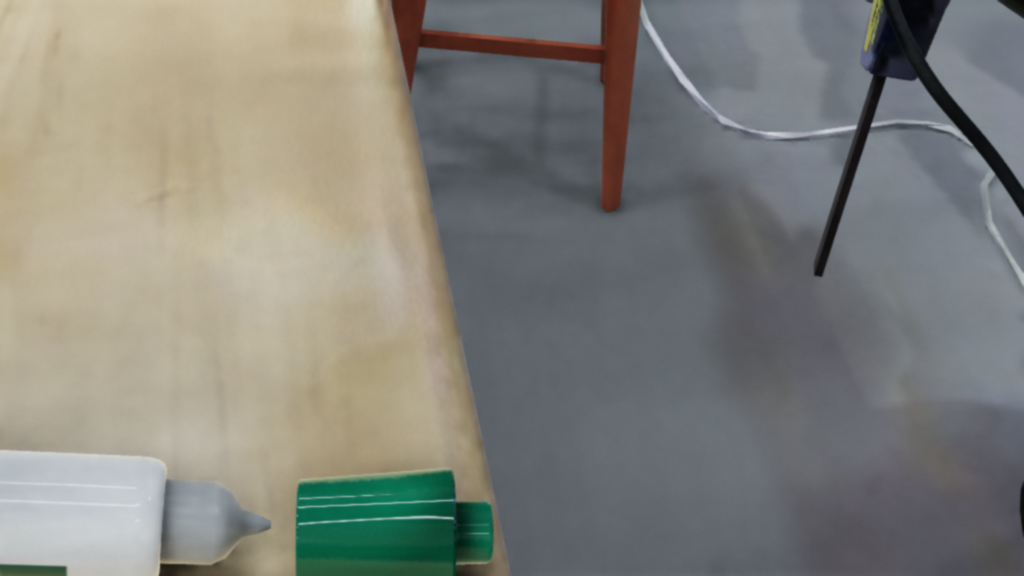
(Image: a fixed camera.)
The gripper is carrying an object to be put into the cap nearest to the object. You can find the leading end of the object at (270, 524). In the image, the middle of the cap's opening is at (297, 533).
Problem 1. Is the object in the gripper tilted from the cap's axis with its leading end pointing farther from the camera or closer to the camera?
farther
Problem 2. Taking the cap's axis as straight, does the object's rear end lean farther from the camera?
no
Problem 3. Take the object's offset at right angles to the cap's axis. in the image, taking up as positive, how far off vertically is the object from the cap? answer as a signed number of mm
+1.3 mm
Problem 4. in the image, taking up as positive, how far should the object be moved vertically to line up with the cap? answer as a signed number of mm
-1.3 mm
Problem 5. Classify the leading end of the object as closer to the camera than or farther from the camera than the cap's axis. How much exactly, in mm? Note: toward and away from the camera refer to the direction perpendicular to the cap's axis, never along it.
Can't tell exactly from this view: probably between 11.0 mm closer and 7.0 mm farther. I'd look again from closer, or from another side.
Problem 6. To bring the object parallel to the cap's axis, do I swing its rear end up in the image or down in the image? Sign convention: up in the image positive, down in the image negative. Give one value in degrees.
-2.4
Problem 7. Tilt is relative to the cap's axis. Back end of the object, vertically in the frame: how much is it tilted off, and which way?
2.4°, up
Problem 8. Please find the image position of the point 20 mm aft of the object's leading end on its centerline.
(126, 519)
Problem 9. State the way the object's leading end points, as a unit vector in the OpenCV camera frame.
[0.98, 0.07, 0.21]
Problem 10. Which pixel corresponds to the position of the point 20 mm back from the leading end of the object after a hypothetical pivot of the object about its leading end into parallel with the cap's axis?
(127, 525)
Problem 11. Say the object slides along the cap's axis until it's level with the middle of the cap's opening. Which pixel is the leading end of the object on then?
(298, 524)
